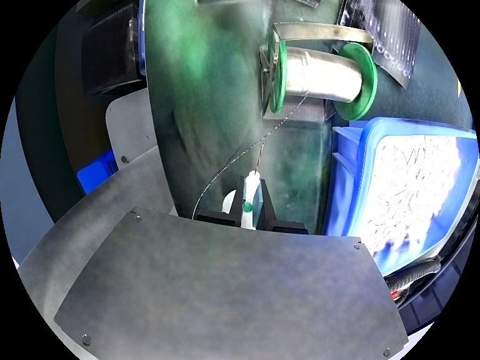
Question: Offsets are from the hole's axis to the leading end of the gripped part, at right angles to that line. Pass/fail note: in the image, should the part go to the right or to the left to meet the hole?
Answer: To the right
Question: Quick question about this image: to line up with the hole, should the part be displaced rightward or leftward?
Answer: It should be displaced rightward.
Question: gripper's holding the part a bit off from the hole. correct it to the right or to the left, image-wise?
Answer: to the right
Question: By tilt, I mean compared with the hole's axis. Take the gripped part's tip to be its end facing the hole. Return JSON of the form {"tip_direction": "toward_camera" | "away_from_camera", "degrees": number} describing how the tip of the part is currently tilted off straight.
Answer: {"tip_direction": "away_from_camera", "degrees": 9.4}
